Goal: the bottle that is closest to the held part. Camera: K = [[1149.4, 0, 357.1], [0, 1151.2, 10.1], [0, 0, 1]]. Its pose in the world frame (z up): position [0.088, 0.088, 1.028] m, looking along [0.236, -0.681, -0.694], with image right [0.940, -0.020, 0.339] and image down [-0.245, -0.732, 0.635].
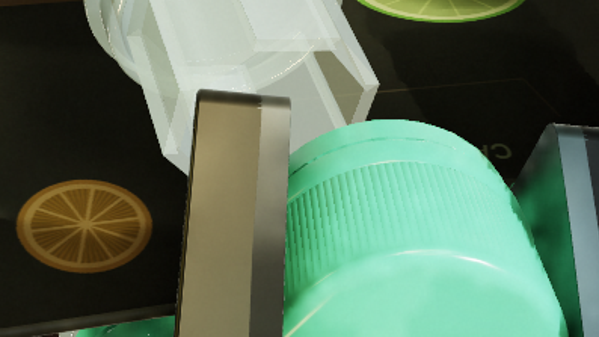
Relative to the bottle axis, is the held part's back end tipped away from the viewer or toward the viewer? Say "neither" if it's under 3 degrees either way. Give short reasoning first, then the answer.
If it were straight, the held part would be seen about 57° from end-on
It's seen about 35° from end-on
Its back end leans 57 - 35 = 22° toward the viewer, so its leading end points away from the viewer
Answer: toward
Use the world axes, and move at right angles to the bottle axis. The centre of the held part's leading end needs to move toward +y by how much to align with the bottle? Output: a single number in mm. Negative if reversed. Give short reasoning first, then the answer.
Move to the right ≈ -4.5 mm, along [0.98, 0.22, 0.00]
Move away from the viewer ≈ -9.6 mm, along [0.22, -0.98, 0.00]
y: -4.5 × 0.22 + -9.6 × -0.98 = 8.4 mm
Answer: 8.4
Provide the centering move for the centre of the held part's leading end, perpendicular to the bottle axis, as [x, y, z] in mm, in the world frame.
[-6.5, 8.4, 0.0]
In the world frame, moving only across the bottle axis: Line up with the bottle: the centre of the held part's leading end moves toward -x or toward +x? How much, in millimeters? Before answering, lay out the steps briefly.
Move to the right ≈ -4.5 mm, along [0.98, 0.22, 0.00]
Move away from the viewer ≈ -9.6 mm, along [0.22, -0.98, 0.00]
x: -4.5 × 0.98 + -9.6 × 0.22 = -6.5 mm
Answer: 6.5 mm -x
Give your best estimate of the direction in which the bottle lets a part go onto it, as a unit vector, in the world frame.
[0.00, 0.00, -1.00]
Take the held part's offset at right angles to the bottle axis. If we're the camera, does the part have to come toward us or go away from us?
toward us
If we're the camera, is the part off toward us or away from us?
away from us
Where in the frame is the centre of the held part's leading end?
(380, 238)
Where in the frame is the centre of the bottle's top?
(273, 119)
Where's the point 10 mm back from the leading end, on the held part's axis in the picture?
(396, 308)
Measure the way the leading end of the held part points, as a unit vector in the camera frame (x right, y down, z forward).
[-0.11, -0.39, 0.91]
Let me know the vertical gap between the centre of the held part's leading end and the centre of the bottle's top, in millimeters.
9.7
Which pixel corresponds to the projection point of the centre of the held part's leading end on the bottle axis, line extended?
(306, 200)
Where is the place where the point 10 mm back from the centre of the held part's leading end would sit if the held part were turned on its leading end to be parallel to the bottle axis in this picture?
(422, 330)
